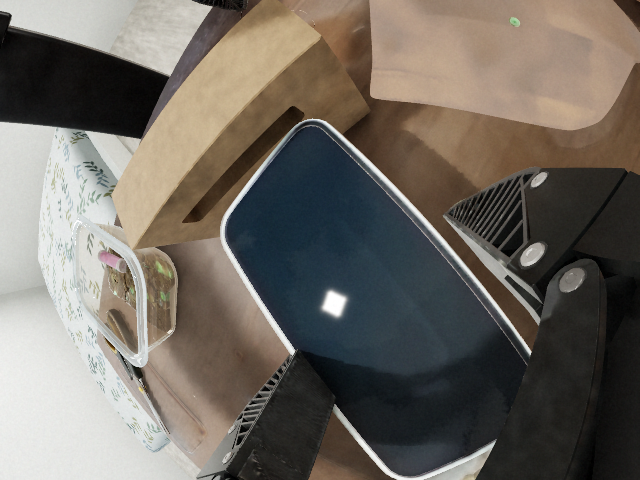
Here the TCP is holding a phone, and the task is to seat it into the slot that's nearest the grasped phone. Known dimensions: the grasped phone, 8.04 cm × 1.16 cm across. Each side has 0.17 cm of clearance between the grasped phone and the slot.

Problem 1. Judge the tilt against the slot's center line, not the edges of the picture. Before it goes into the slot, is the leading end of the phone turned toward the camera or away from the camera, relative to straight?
away

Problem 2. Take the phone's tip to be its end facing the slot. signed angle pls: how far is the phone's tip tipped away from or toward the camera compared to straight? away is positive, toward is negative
+12°

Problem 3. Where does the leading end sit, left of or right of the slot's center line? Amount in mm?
Right, 9 mm

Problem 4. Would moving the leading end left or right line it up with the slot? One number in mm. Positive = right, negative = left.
-9

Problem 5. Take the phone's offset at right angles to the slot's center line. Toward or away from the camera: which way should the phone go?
Toward the camera
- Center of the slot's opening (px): [237, 171]
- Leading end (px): [261, 173]
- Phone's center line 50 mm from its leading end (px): [320, 251]
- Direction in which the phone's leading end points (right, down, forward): [-0.58, -0.74, 0.34]
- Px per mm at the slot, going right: 2.1
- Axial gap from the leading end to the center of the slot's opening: 6 mm
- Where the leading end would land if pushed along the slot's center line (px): [255, 164]
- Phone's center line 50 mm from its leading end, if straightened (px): [318, 258]
